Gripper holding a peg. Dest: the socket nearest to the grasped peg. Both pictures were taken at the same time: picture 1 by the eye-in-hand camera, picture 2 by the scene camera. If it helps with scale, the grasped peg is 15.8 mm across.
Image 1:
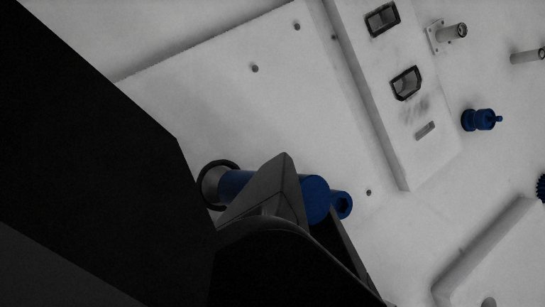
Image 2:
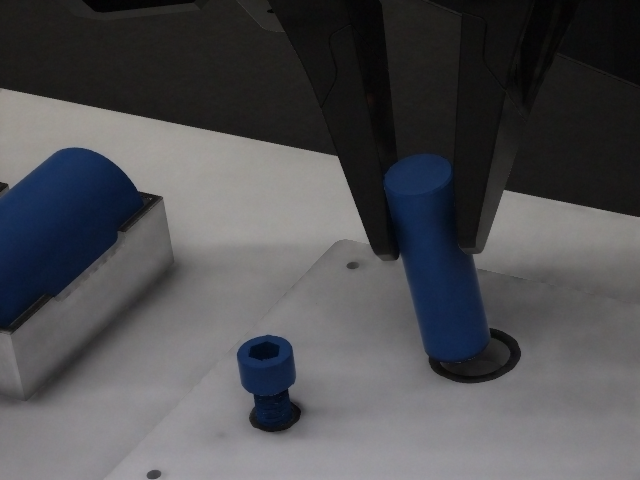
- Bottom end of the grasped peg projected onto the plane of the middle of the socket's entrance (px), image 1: (229, 187)
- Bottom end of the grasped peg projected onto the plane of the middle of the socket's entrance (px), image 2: (458, 358)
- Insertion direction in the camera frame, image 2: [0.11, 0.84, 0.53]
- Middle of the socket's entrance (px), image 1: (221, 185)
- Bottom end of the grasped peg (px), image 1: (233, 188)
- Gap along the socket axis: 4.9 mm
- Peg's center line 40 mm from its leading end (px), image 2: (425, 207)
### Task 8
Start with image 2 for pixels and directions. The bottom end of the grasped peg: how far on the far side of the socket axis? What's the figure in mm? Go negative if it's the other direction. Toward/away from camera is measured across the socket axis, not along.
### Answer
-1.1
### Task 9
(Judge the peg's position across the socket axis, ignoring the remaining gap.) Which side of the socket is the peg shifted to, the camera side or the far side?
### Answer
The camera side, 1.1 mm.
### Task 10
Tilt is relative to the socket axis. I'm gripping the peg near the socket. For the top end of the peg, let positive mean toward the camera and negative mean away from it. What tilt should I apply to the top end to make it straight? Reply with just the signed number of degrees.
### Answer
-5
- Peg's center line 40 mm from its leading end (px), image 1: (295, 197)
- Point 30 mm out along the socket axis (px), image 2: (464, 247)
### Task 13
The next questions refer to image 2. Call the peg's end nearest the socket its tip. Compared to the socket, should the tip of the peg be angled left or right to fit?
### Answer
Left.
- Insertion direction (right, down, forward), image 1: [-0.48, -0.03, 0.88]
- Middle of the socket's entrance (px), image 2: (474, 354)
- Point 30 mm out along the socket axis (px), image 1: (251, 193)
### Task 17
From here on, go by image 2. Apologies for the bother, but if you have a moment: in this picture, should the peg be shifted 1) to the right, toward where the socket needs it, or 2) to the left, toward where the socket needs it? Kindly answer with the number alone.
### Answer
1
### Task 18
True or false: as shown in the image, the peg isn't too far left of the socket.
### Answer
False
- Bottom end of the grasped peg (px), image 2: (457, 341)
